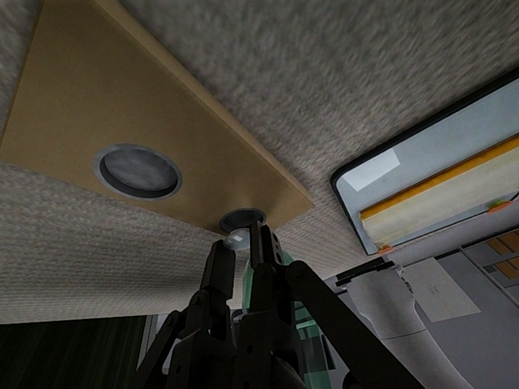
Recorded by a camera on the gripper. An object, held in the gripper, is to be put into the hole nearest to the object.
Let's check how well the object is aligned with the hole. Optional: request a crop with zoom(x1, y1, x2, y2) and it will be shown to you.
zoom(200, 180, 300, 280)
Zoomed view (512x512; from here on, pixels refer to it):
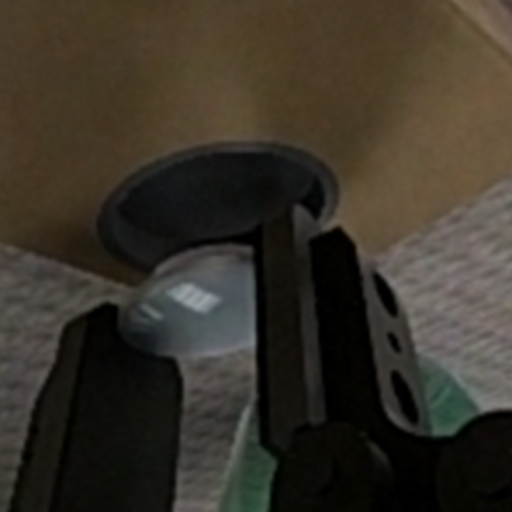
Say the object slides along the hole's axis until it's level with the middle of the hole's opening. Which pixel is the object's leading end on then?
(203, 226)
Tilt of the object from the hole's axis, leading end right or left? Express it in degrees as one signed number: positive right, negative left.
-1
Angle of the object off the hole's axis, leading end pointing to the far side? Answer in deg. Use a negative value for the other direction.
-2
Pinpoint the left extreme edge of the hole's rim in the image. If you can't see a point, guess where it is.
(114, 235)
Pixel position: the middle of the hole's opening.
(221, 216)
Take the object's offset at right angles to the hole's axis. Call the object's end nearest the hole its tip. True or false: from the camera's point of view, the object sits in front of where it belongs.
False
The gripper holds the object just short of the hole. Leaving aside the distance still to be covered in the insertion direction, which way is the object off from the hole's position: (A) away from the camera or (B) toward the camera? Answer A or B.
A
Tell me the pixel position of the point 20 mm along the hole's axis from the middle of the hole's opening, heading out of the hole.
(240, 330)
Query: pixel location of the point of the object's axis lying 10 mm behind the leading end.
(220, 336)
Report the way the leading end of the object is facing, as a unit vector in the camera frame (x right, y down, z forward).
[-0.22, -0.75, 0.63]
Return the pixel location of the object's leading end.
(210, 276)
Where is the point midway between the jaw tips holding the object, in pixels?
(215, 330)
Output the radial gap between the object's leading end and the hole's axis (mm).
4
